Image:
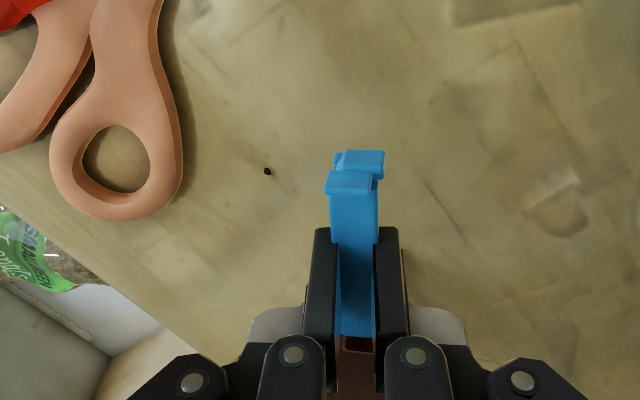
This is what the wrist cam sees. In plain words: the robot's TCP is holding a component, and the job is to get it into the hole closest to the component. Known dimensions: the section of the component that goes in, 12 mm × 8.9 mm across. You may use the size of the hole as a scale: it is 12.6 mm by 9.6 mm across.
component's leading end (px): [359, 326]
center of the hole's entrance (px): [365, 339]
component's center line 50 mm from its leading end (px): [353, 188]
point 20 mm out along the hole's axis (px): [376, 295]
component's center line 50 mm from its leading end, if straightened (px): [393, 191]
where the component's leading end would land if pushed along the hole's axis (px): [355, 343]

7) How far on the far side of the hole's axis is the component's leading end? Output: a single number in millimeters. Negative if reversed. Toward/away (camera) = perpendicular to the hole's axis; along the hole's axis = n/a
-2.5

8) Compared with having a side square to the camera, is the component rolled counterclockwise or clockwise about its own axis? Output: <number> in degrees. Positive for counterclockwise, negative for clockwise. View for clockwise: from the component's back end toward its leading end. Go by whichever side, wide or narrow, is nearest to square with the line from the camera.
-7.5

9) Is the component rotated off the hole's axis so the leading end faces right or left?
right

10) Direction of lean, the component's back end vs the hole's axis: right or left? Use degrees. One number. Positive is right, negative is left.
-10.7

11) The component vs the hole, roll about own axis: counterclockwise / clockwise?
clockwise

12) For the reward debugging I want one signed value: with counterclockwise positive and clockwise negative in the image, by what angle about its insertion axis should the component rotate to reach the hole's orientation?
6.0°

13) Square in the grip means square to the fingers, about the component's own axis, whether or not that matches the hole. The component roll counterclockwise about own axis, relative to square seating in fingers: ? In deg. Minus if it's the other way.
-5.5
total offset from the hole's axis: 3.5 mm
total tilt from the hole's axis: 10.9 degrees
